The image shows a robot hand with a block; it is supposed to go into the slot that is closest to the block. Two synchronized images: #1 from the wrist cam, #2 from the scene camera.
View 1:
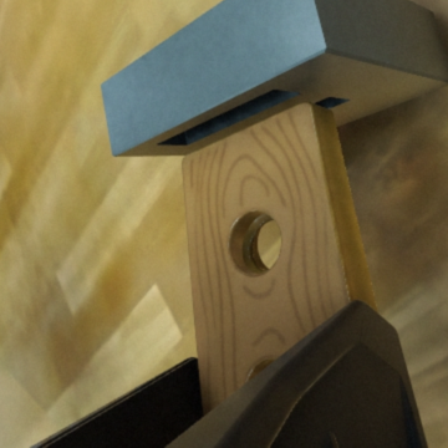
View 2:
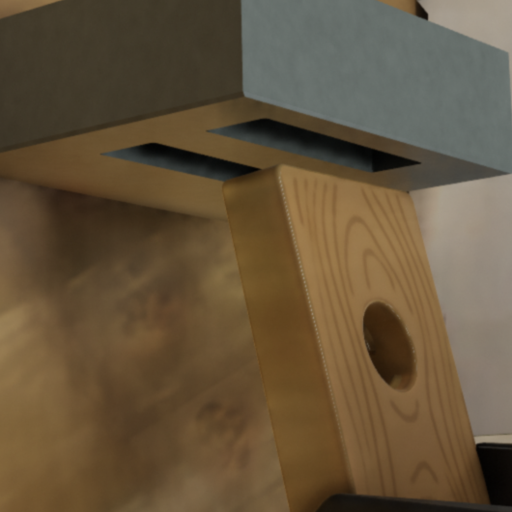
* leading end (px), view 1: [250, 131]
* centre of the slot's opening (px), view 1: [223, 121]
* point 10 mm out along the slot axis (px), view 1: [232, 160]
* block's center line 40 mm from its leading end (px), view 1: [276, 301]
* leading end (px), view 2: [321, 181]
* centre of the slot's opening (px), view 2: [320, 147]
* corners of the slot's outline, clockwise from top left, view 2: [204, 131], [265, 117], [426, 162], [368, 173]
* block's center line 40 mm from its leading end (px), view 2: [379, 435]
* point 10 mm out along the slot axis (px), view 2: [322, 212]
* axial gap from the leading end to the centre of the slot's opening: 4 mm
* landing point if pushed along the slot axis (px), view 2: [320, 156]
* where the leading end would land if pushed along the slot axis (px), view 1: [247, 115]
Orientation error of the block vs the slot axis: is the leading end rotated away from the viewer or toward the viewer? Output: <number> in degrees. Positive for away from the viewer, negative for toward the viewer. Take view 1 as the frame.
10.4
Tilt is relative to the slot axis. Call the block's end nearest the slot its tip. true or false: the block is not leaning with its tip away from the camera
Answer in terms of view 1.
false
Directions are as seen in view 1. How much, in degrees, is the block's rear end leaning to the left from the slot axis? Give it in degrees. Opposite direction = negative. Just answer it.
3.8
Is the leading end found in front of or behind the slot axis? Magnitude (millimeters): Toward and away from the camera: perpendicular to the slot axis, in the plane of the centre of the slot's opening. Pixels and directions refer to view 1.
0 mm
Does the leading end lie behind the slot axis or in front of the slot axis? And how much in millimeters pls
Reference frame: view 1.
0 mm
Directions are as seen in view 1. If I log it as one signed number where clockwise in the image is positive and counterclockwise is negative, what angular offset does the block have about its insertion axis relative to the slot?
3.9°
